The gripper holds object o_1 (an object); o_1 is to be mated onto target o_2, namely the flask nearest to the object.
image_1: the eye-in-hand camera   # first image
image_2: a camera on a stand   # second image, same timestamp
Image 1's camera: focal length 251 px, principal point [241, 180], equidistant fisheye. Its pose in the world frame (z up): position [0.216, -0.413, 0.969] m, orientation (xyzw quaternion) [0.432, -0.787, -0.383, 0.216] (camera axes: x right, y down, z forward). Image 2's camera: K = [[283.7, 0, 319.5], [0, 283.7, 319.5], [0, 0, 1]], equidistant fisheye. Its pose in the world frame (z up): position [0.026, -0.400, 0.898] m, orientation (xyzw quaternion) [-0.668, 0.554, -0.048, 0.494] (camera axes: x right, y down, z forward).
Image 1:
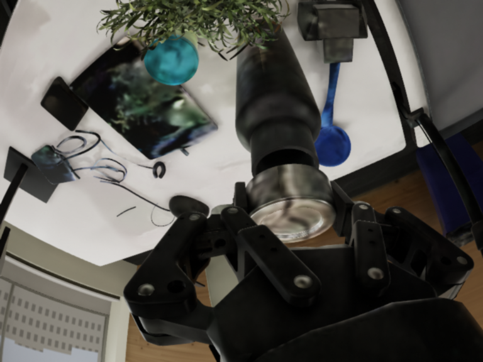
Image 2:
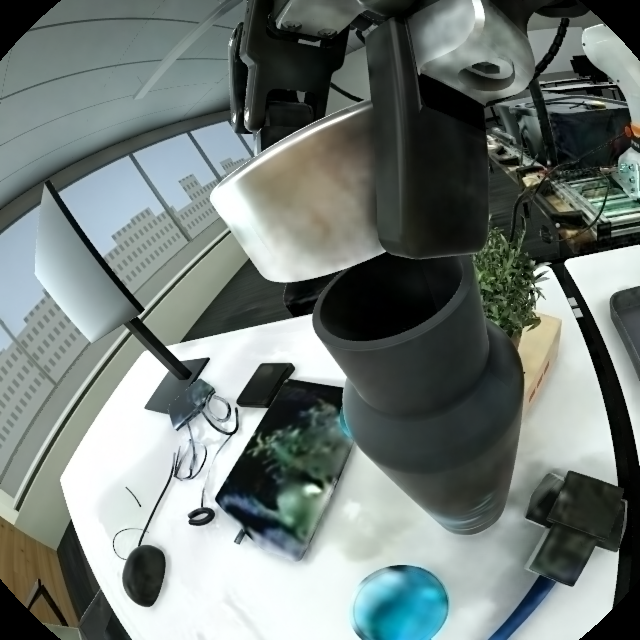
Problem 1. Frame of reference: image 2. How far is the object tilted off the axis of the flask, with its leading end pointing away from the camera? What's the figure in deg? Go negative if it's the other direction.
0

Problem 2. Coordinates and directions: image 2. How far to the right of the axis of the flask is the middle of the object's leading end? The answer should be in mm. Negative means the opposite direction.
0.9

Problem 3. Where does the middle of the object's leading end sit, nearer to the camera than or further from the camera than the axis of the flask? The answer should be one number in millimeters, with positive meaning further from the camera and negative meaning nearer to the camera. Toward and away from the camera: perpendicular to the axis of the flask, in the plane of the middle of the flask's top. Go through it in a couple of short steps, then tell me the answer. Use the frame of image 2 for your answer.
Image 2: leading end at [357, 215], flask at [387, 283]
Image 1: leading end at [287, 192], flask at [285, 170]
Let g be the gap along the axis, d the offset away from image 2's camera, and s the offset to the right in image 2
s ≈ 0.9 mm
In image 2 it looks 18.6 mm out along the axis: 0.86 g + 0.51 d = 18.6
In image 1 it looks 14.3 mm out along the axis: 0.77 g - 0.45 d - 0.45 s = 14.3
Solving: g = 20.4 mm, d = 2.1 mm
Answer: 2.1

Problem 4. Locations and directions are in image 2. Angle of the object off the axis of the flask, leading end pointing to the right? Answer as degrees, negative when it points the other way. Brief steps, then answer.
Leading end at [357, 215]
20 mm back along its center line: [319, 144]
If it were straight, that would be at [319, 145]
The difference has a component of 1.1 px to the right
At about 4.26 px/mm, that's 1.1 / 4.26 = 0.3 mm
Its rear end leans asin(0.3 / 20) = 1° that way, so its leading end points to the left
Answer: -1

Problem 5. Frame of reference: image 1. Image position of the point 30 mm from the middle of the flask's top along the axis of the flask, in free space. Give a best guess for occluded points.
[291, 206]

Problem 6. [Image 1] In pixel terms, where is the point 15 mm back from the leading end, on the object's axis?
[290, 212]

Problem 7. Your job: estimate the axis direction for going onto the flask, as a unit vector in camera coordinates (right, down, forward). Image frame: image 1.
[-0.01, -0.79, 0.61]

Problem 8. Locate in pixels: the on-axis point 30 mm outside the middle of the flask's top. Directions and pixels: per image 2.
[337, 184]

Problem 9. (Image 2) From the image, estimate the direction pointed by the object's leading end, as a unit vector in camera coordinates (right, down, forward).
[0.47, 0.72, 0.51]

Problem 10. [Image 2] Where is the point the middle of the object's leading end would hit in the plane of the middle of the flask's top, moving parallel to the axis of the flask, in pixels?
[388, 278]

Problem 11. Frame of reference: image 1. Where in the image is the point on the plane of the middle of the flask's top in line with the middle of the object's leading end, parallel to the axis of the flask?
[284, 168]
